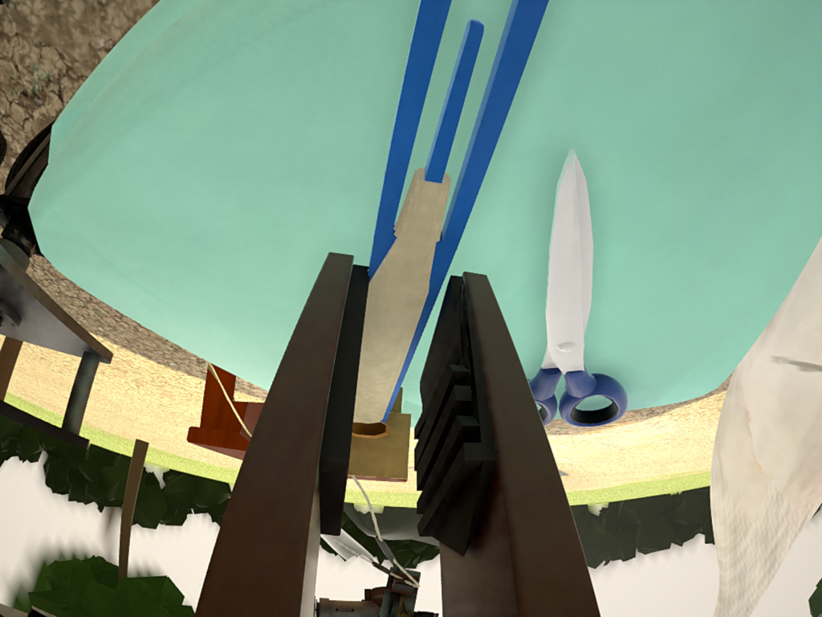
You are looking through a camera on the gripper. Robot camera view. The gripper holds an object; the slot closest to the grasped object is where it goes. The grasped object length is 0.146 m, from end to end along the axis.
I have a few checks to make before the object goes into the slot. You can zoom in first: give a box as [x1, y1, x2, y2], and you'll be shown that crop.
[300, 350, 450, 500]
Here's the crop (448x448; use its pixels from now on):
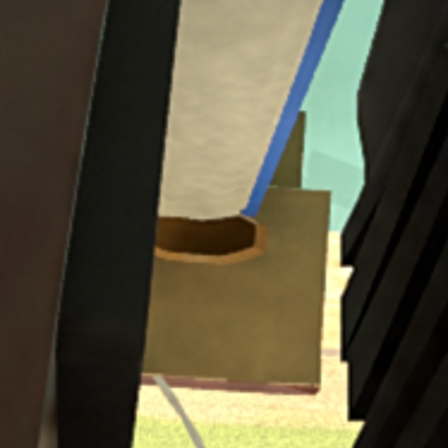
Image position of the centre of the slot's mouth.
(202, 235)
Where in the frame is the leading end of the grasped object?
(196, 205)
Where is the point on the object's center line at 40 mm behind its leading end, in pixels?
(235, 52)
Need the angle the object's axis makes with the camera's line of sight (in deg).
18°
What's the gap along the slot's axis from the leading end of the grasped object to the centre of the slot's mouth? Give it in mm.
Unclear from nearly end-on: about 0 to 9 mm. A look from the side would help.
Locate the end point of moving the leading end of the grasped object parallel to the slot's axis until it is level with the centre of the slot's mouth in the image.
(195, 205)
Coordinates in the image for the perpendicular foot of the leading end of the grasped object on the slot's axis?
(202, 235)
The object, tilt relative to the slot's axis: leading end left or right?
left
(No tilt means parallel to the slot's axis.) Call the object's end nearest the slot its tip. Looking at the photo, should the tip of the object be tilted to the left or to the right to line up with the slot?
To the right.
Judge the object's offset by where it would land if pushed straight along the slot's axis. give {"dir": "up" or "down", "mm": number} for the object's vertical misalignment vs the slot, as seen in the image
{"dir": "up", "mm": 3}
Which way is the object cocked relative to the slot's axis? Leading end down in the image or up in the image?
down
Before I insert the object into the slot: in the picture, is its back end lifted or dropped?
Lifted
